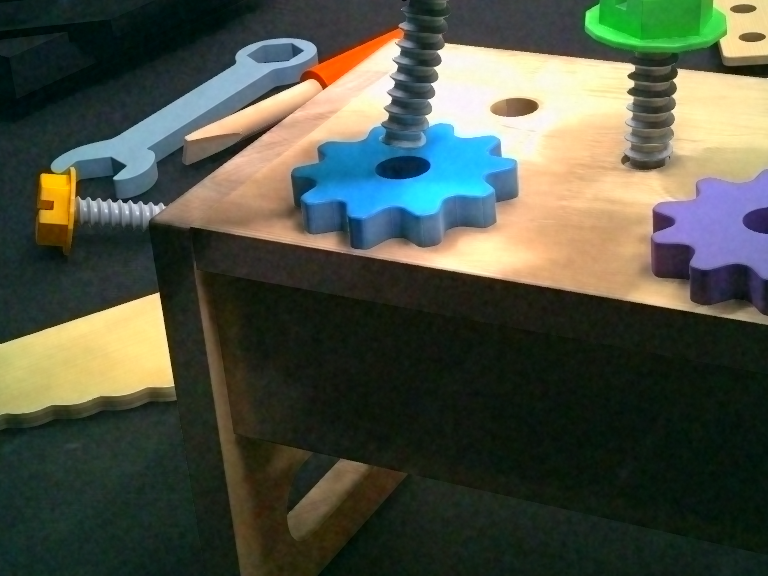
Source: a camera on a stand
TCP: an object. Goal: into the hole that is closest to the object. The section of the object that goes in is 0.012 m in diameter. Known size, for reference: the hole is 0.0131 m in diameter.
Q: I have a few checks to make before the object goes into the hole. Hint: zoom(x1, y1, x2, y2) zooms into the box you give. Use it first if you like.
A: zoom(280, 0, 520, 240)
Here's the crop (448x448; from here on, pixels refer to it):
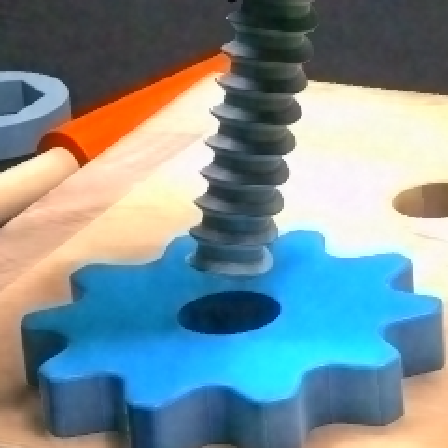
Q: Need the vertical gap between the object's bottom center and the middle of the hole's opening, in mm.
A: 5.7 mm
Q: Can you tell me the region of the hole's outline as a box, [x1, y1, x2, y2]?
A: [177, 290, 280, 334]
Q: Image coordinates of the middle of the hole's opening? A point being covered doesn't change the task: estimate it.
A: (228, 312)
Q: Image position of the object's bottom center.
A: (225, 271)
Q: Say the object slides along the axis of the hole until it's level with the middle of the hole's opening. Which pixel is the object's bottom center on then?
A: (229, 312)
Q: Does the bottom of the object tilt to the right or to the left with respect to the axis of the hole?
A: left
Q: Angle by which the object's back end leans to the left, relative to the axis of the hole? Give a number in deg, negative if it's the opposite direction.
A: -15.0
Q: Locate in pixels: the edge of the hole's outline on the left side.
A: (176, 316)
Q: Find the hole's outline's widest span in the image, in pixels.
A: 103 px
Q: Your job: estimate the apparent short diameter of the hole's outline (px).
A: 43 px
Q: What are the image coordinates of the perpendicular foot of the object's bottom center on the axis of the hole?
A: (225, 271)
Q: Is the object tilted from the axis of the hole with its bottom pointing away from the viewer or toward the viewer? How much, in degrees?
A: toward, 4.3 deg
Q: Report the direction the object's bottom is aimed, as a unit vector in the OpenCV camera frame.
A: [-0.17, 0.90, 0.39]
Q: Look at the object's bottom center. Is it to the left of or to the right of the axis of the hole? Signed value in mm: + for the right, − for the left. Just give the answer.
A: 0.1
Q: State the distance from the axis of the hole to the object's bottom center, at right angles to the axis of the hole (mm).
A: 0.1 mm
